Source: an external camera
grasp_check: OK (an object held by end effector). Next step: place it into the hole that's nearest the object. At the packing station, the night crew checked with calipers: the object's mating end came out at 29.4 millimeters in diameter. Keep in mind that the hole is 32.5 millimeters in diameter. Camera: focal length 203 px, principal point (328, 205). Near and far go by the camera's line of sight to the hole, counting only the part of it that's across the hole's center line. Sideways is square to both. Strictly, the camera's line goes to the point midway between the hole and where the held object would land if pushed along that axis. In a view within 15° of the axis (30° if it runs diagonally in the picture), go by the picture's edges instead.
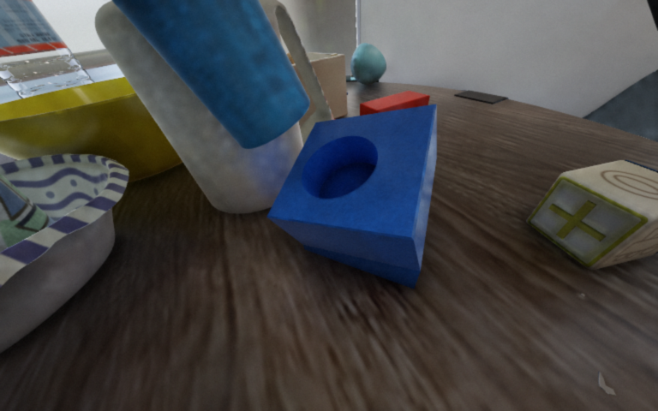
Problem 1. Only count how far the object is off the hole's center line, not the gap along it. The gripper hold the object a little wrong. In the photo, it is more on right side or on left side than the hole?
Left side
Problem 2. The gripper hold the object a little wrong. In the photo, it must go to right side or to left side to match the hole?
Right side
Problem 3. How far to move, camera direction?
11.4 mm toward the camera.
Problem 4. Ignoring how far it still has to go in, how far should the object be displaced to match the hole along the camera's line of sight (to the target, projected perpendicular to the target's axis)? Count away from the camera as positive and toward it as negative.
-11.4 mm
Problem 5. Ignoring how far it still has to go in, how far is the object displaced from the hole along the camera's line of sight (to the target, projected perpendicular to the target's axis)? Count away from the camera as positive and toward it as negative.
+11.4 mm
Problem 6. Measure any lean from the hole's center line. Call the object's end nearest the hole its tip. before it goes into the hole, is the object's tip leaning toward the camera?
yes
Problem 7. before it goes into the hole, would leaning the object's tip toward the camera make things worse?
yes
